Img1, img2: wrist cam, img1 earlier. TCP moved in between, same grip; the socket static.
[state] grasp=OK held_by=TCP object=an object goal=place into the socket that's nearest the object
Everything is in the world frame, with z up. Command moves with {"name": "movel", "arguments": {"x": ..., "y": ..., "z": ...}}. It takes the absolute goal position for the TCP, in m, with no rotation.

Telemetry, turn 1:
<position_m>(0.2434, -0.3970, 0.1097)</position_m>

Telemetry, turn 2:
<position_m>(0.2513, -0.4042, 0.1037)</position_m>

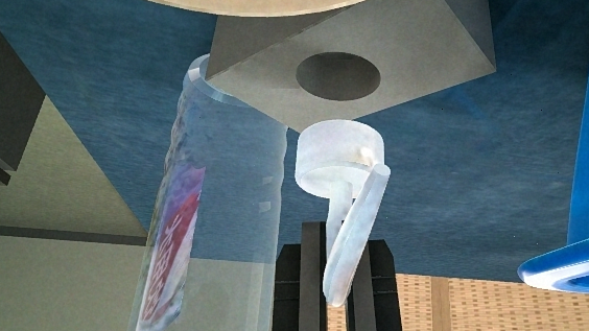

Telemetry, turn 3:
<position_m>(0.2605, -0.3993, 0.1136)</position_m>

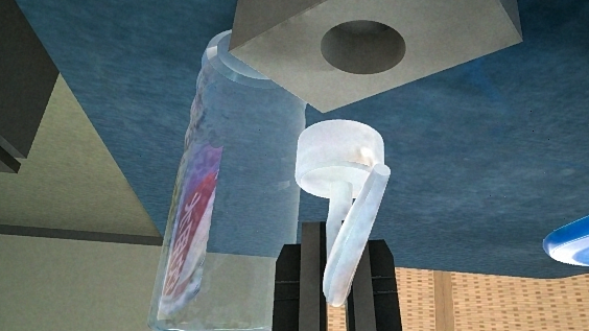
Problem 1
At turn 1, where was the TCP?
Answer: (0.2434, -0.3970, 0.1097)
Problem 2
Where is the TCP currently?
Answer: (0.2605, -0.3993, 0.1136)
